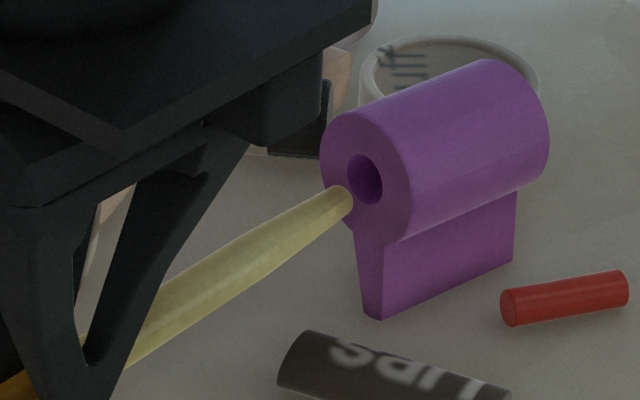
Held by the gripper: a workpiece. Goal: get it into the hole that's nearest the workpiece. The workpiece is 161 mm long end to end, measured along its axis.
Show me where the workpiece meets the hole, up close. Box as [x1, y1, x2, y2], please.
[230, 80, 450, 300]
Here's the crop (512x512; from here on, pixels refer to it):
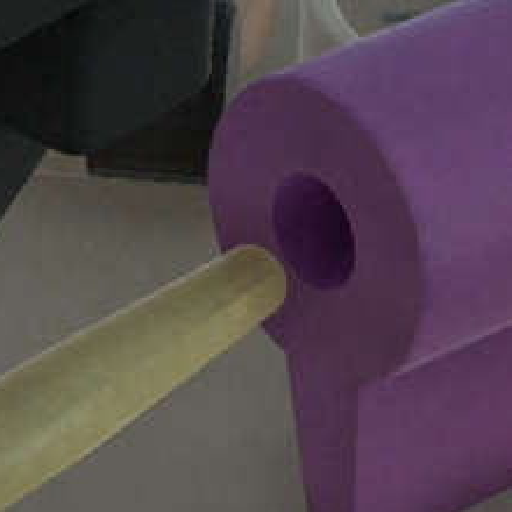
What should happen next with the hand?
Tilt the workpiece's tail end 8 deg up in the image and 6 deg away from the camera, pivoting on its leading end. Move the workpiece 1.9 mm up in the image and 2.6 mm toward the camera. Then slide it straight in.
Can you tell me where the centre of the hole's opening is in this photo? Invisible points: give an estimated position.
[313, 232]
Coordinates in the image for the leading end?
[264, 273]
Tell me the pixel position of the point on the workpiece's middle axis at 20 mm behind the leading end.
[135, 359]
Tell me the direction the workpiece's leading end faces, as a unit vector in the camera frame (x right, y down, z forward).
[0.62, -0.41, 0.66]
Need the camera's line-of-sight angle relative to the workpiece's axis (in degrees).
48 deg
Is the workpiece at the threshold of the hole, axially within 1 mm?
No
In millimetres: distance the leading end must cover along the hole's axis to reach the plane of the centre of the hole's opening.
5.5 mm
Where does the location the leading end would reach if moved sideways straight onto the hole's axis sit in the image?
[271, 249]
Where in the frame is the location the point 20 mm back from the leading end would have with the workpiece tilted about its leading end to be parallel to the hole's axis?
[109, 338]
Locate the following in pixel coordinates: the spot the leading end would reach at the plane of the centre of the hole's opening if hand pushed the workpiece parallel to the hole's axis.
[306, 256]
